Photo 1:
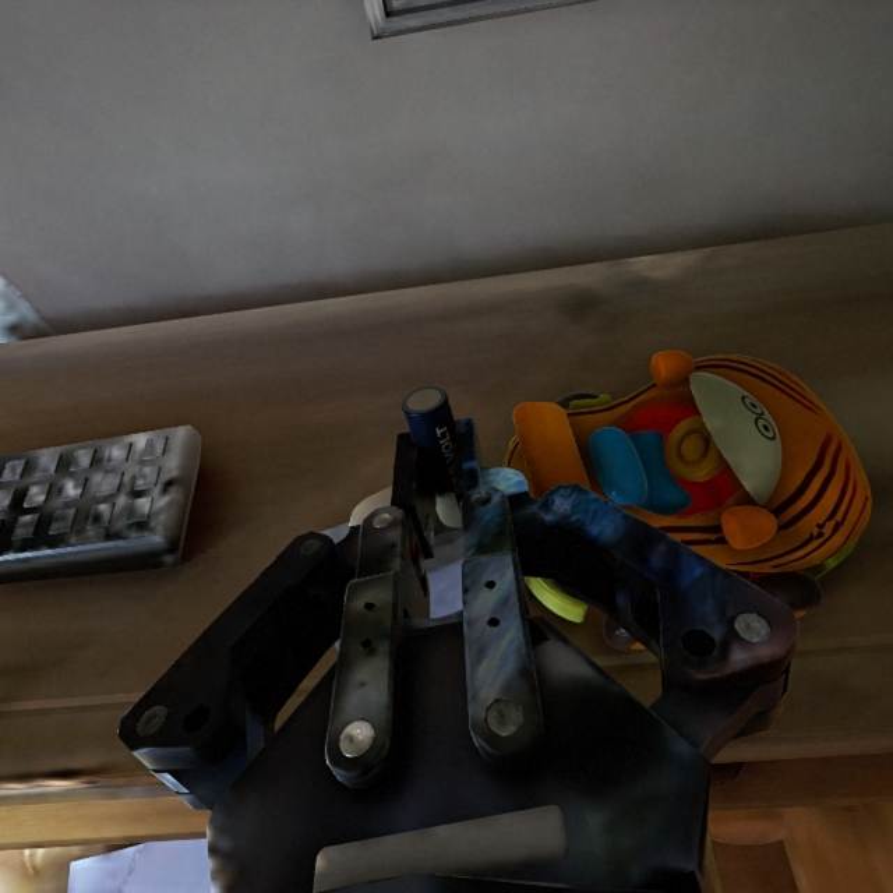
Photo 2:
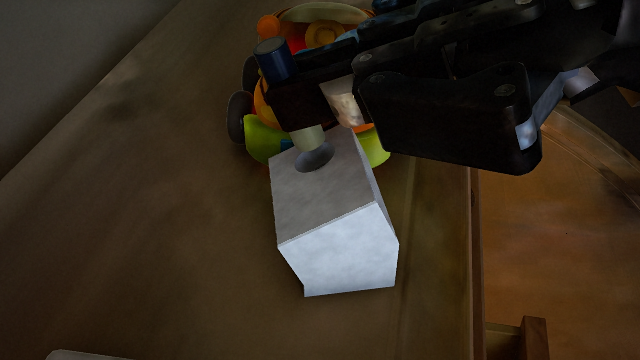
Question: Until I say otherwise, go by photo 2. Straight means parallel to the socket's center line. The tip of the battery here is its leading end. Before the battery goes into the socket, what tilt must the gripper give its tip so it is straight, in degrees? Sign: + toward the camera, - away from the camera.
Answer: +4°

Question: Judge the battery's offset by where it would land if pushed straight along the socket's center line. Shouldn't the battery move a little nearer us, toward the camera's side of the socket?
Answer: Yes

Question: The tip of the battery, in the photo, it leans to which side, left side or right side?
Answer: left
